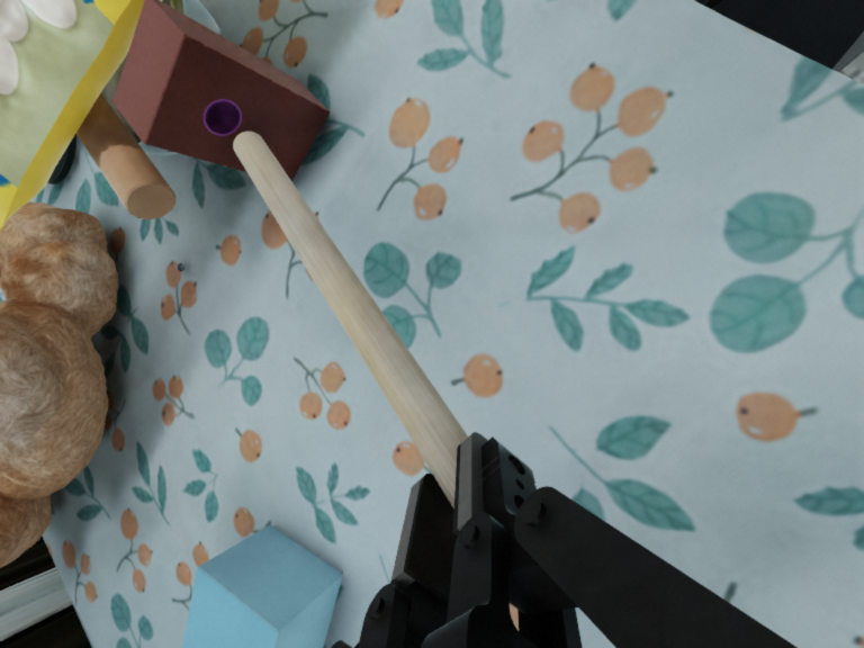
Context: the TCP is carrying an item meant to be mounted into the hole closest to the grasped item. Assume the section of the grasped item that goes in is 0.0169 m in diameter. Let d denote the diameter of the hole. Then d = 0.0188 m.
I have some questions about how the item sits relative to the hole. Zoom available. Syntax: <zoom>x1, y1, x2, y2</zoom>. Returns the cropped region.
<zoom>190, 80, 360, 250</zoom>
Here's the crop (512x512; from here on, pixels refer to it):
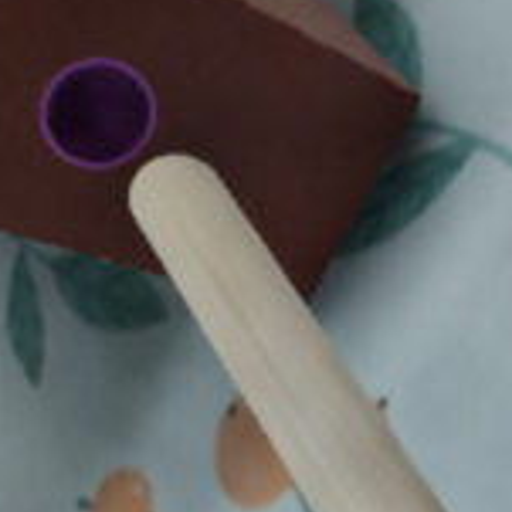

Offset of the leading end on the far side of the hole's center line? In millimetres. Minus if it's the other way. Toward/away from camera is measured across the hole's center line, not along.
6.6

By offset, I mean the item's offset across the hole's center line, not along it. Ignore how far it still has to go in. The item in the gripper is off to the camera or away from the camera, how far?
Away from the camera, 6.6 mm.

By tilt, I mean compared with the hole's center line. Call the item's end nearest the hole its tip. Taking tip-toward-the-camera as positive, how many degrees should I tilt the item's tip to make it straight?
9.4 degrees

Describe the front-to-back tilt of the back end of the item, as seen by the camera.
Leaning toward the camera

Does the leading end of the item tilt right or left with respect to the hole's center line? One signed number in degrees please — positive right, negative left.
5.0

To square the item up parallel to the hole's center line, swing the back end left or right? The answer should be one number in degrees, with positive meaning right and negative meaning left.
5.0
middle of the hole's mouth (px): (99,115)
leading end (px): (176,197)
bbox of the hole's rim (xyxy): [46, 64, 149, 162]
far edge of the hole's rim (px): (131,151)
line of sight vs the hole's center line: 37.7°
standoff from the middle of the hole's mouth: 19.1 mm
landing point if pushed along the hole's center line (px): (125,137)
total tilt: 10.7°
